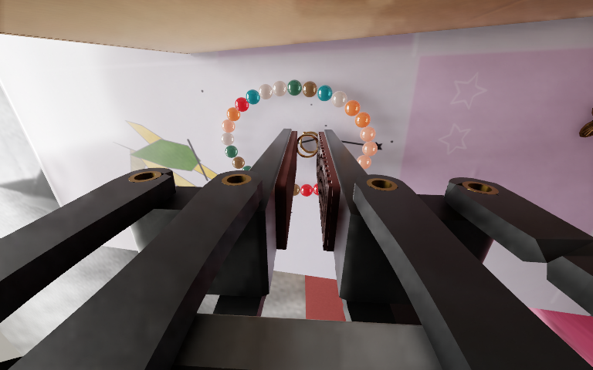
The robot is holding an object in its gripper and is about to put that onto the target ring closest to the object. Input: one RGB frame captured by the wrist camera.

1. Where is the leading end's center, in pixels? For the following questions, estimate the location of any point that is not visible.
[307, 145]
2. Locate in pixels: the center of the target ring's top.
[309, 142]
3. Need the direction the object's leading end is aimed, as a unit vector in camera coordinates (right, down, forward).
[0.04, -0.23, 0.97]
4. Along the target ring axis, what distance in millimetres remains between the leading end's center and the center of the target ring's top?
6.8 mm
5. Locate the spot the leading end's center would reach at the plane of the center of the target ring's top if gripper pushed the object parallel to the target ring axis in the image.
[310, 142]
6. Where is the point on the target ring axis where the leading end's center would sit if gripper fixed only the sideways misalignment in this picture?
[307, 145]
